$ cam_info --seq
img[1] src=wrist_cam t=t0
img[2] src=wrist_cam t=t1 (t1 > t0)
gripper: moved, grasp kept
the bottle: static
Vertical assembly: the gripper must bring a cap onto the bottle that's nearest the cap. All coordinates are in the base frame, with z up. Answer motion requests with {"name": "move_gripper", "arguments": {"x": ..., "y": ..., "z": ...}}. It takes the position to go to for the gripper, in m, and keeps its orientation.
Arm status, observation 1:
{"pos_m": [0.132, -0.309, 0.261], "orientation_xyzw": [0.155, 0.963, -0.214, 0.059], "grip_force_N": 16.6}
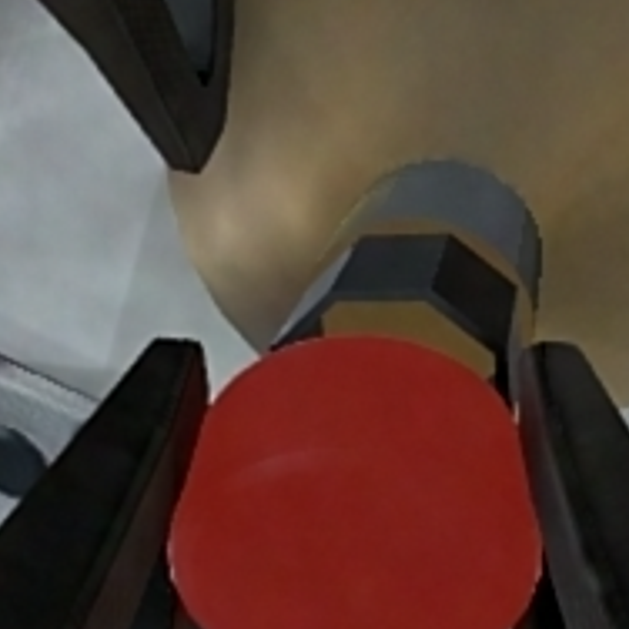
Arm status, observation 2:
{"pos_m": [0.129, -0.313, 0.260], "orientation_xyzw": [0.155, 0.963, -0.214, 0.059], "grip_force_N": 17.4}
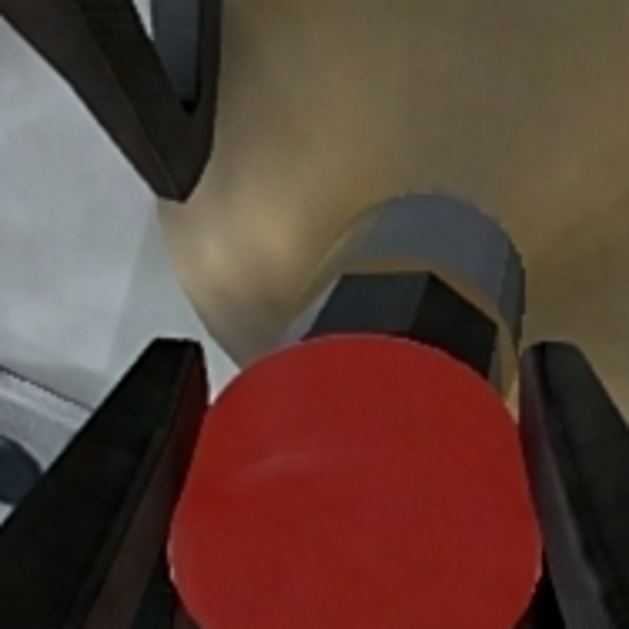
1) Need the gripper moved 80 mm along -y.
{"name": "move_gripper", "arguments": {"x": 0.129, "y": -0.393, "z": 0.260}}

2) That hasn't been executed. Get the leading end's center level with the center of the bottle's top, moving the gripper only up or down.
{"name": "move_gripper", "arguments": {"x": 0.129, "y": -0.313, "z": 0.255}}
